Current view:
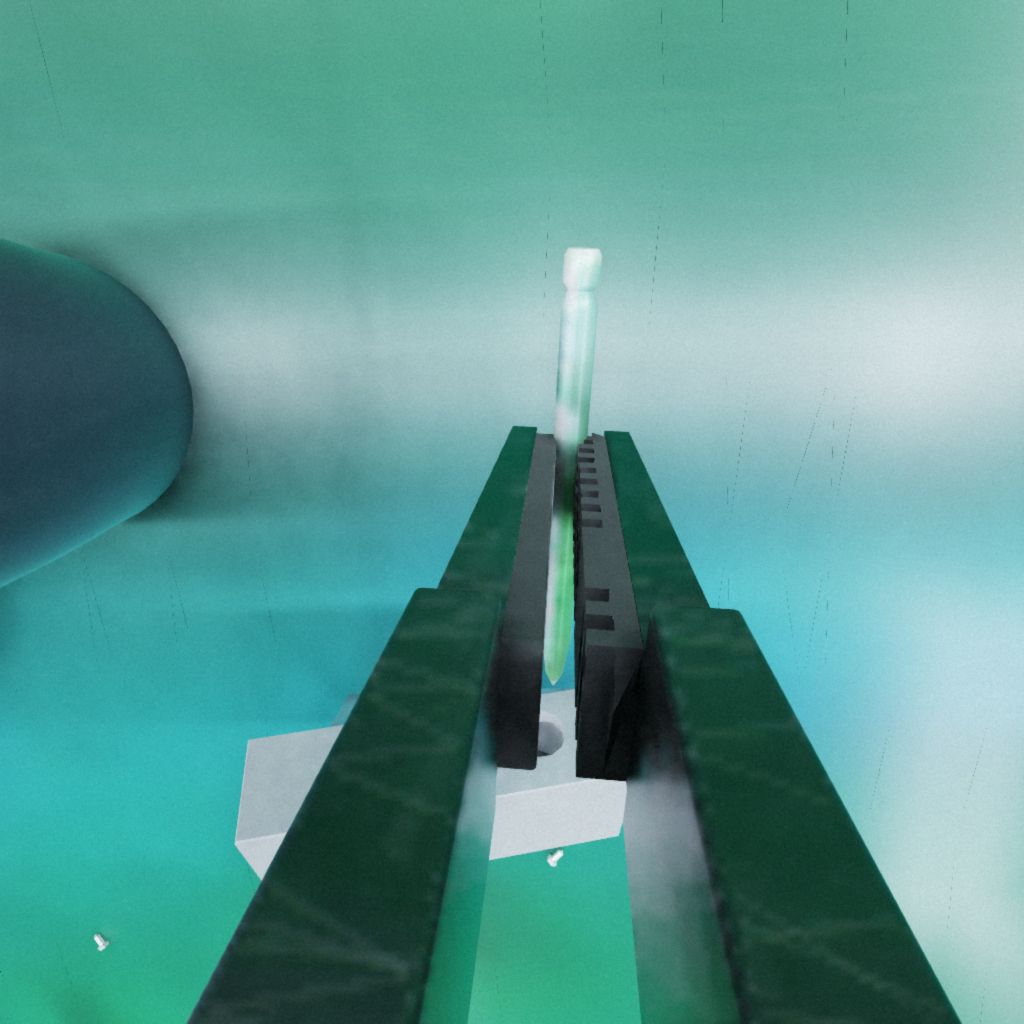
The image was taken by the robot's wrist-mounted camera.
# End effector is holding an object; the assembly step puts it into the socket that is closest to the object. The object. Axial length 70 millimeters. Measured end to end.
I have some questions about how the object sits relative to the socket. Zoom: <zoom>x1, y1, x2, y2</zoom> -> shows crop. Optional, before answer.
<zoom>410, 470, 720, 780</zoom>
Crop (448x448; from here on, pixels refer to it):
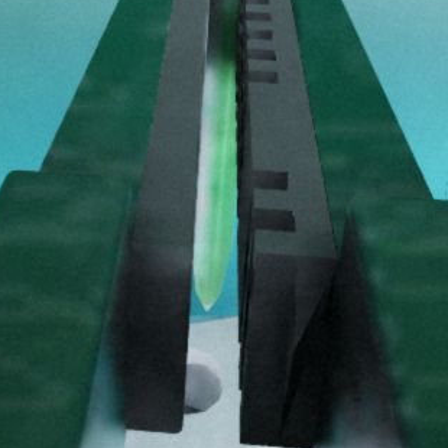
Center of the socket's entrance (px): (188, 379)
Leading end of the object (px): (206, 312)
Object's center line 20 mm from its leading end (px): (216, 169)
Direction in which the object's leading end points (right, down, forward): [-0.03, 0.90, 0.43]
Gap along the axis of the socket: 16.9 mm
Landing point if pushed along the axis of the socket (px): (200, 382)
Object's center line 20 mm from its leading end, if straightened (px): (216, 206)
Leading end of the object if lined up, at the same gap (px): (193, 309)

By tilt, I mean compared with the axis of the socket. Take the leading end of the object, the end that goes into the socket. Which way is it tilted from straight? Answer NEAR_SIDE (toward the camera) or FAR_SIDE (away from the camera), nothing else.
NEAR_SIDE

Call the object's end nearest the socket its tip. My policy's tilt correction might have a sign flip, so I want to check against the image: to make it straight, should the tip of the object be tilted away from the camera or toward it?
The tip should be tilted away from the camera.
